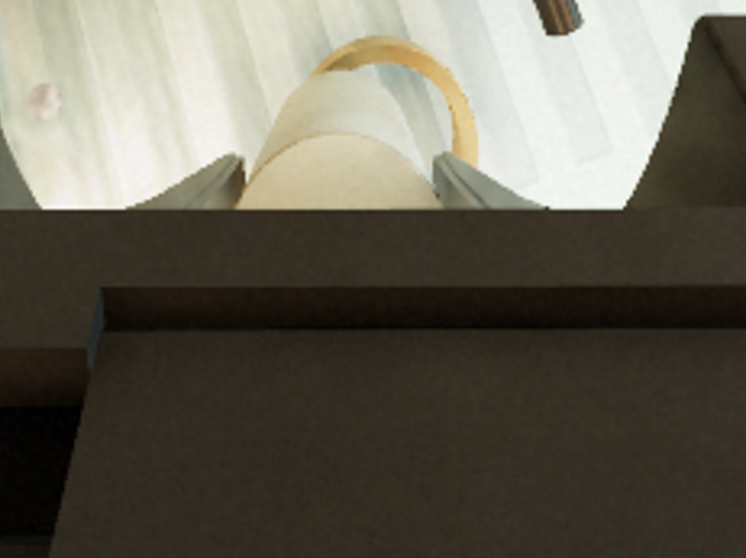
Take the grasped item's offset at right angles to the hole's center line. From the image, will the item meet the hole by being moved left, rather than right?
No
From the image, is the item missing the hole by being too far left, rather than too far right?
Yes
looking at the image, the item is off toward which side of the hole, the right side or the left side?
the left side
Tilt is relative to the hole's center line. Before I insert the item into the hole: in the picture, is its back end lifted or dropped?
Lifted
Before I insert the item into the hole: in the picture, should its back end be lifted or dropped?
Dropped
